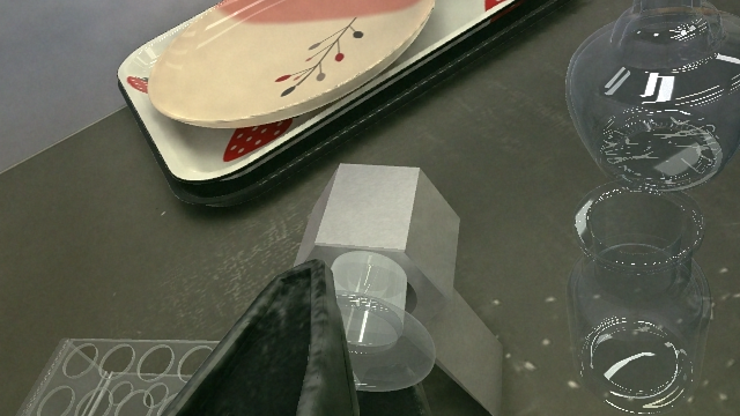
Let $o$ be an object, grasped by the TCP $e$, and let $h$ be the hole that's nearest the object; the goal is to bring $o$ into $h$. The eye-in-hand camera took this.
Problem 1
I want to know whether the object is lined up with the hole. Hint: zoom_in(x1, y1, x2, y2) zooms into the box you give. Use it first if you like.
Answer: zoom_in(280, 170, 500, 390)
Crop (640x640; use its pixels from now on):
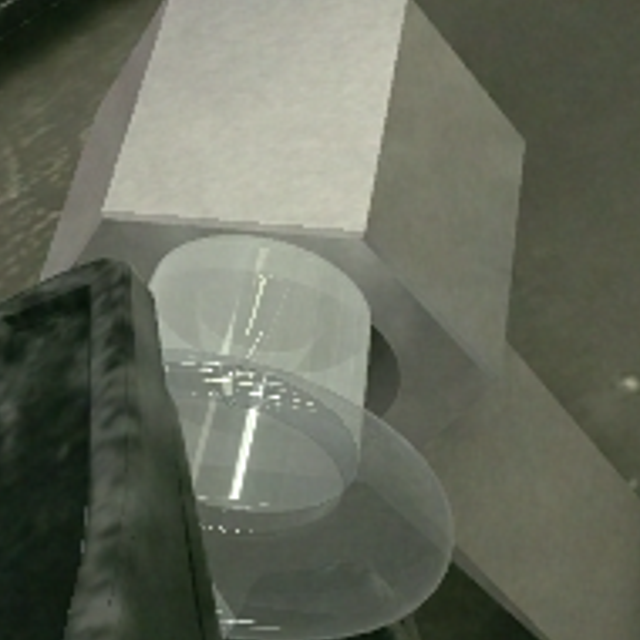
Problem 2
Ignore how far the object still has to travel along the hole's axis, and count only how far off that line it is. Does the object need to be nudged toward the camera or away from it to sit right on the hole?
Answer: Away from it
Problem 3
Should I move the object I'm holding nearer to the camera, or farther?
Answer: I should move it farther.
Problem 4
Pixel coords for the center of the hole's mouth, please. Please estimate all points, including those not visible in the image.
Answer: (252, 361)
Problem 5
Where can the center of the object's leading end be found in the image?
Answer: (260, 307)
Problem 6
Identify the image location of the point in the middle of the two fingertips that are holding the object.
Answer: (105, 504)
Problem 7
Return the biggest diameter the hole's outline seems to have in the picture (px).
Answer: 296 px
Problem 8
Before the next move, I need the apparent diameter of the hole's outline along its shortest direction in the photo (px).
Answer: 165 px
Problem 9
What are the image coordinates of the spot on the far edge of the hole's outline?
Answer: (235, 436)
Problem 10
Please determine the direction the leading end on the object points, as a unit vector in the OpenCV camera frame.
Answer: [0.19, -0.71, 0.68]
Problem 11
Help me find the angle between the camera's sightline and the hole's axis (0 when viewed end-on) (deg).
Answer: 56 degrees
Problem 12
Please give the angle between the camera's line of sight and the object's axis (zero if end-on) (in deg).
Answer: 54 degrees
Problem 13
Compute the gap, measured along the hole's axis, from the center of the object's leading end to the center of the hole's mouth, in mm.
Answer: 1.0 mm
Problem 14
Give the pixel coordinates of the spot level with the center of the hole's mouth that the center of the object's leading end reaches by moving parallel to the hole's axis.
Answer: (262, 298)
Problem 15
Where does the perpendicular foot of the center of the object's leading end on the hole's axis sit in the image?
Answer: (251, 369)
